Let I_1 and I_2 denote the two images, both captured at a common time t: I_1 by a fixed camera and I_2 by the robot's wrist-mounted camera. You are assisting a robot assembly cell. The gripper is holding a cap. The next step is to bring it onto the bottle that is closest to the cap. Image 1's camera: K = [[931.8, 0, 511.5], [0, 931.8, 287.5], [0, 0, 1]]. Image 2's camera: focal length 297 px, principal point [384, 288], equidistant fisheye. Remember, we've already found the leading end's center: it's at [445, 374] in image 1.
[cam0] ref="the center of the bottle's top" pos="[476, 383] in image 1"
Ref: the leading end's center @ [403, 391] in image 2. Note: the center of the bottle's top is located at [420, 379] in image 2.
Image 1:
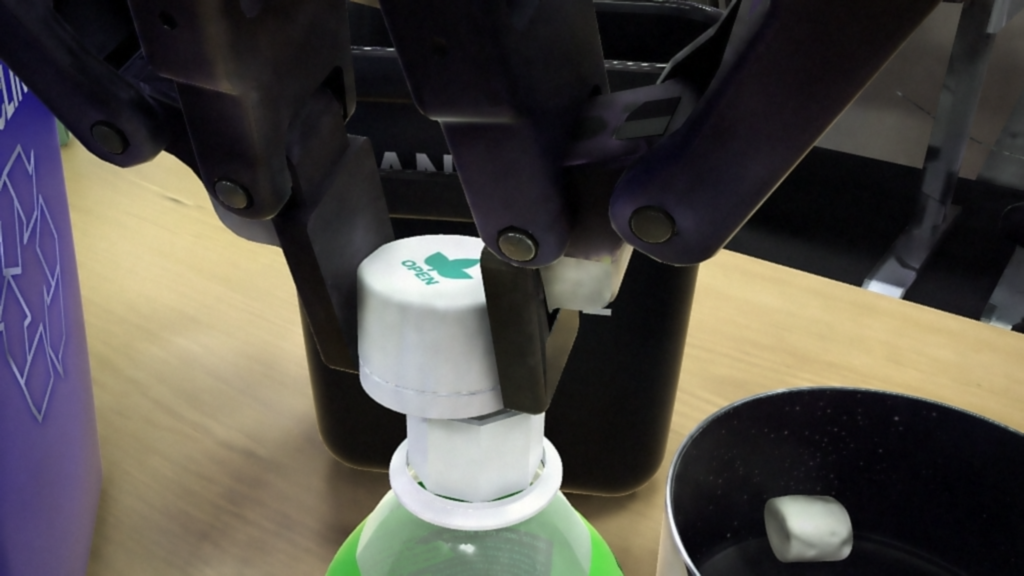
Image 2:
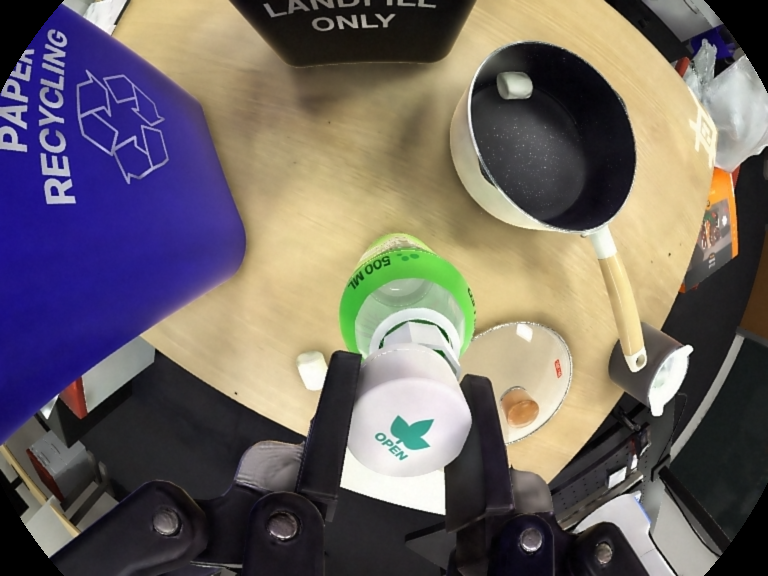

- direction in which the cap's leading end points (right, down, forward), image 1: [-0.04, 0.91, 0.42]
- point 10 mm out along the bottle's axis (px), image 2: [424, 398]
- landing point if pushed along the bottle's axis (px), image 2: [403, 385]
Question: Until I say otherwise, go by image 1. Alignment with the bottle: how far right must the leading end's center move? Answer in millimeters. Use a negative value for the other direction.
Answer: +5.4
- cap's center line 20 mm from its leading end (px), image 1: [447, 269]
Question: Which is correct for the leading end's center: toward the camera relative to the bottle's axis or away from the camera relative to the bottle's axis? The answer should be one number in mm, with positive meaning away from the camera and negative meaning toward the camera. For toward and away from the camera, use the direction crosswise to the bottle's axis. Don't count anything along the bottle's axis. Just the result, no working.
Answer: -1.1
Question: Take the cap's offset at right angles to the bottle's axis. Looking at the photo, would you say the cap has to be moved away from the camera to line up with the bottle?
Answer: Yes
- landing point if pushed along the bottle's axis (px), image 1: [445, 387]
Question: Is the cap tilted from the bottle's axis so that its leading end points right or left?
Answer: left
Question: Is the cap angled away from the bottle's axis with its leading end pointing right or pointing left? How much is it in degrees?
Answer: left, 2°
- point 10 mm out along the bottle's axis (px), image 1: [476, 335]
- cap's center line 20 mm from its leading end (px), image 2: [408, 433]
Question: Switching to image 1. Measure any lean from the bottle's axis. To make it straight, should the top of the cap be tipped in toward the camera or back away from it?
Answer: It should be tipped 3 degrees in toward the camera.
